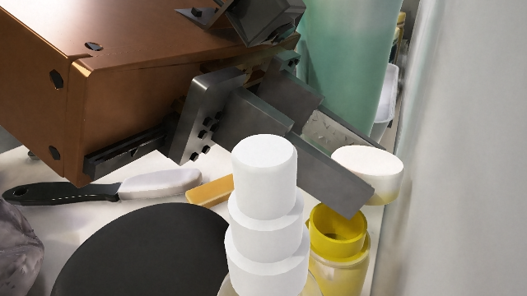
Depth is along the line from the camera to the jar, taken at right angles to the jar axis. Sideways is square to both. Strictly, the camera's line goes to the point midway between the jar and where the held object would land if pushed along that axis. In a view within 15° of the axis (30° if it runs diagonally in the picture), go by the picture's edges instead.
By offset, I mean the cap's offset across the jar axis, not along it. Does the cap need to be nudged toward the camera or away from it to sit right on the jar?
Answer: Toward it
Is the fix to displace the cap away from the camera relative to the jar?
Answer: No
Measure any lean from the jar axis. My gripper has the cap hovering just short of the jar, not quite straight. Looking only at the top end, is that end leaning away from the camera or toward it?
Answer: Away from the camera.
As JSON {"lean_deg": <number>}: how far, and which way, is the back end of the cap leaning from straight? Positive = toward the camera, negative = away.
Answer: {"lean_deg": -9.9}
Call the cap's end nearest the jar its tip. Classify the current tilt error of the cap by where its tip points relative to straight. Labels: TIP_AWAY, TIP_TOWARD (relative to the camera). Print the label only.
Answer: TIP_TOWARD
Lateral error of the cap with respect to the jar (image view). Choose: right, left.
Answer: Right
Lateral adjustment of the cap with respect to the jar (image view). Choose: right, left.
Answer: Left
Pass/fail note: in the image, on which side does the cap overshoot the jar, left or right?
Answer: Right
